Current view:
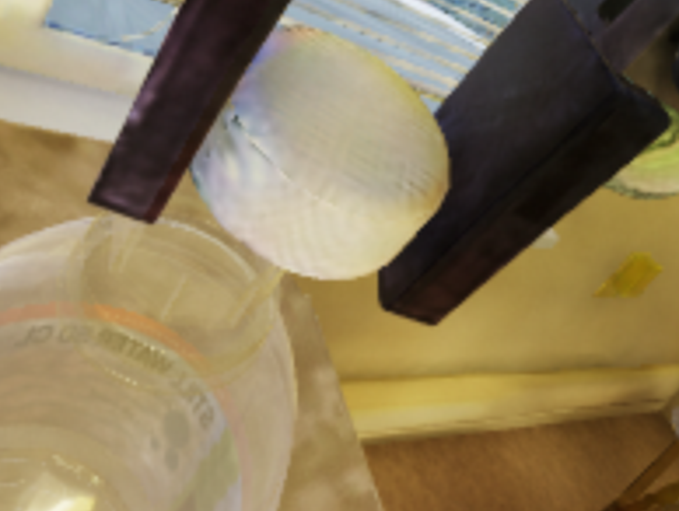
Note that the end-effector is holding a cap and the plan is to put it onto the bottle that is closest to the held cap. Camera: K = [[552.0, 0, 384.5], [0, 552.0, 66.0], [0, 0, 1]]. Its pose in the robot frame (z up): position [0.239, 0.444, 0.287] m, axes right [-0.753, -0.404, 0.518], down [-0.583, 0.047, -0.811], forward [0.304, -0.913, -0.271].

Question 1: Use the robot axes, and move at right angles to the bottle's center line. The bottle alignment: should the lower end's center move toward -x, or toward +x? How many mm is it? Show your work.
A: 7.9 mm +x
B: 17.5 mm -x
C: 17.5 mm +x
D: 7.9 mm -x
Move to the right ≈ -6.1 mm, along [-0.92, -0.39, 0.00]
Move away from the viewer ≈ 5.8 mm, along [0.39, -0.92, 0.00]
x: -6.1 × -0.92 + 5.8 × 0.39 = 7.9 mm
=> A
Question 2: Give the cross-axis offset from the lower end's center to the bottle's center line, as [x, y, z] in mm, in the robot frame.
[7.9, -3.0, 0.0]
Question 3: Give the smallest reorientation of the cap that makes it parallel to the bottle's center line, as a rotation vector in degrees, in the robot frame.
[10, 8, 0]
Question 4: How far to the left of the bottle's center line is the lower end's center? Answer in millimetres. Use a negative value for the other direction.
-6.1
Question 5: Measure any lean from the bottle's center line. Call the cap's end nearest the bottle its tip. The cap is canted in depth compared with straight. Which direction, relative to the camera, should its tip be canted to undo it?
Toward the camera
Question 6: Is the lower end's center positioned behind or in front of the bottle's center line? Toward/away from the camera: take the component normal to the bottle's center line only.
in front
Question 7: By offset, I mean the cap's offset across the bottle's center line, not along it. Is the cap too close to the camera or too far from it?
Too close
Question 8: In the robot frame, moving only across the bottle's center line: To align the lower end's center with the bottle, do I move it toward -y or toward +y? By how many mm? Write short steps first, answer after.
Move to the right ≈ -6.1 mm, along [-0.92, -0.39, 0.00]
Move away from the viewer ≈ 5.8 mm, along [0.39, -0.92, 0.00]
y: -6.1 × -0.39 + 5.8 × -0.92 = -3.0 mm
=> 3.0 mm -y
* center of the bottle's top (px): (216, 220)
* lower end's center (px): (305, 166)
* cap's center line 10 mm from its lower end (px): (347, 110)
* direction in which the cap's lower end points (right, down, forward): [-0.54, 0.71, 0.46]
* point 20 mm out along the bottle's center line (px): (285, 104)
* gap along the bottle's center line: 17.1 mm
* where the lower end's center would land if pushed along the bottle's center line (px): (241, 268)
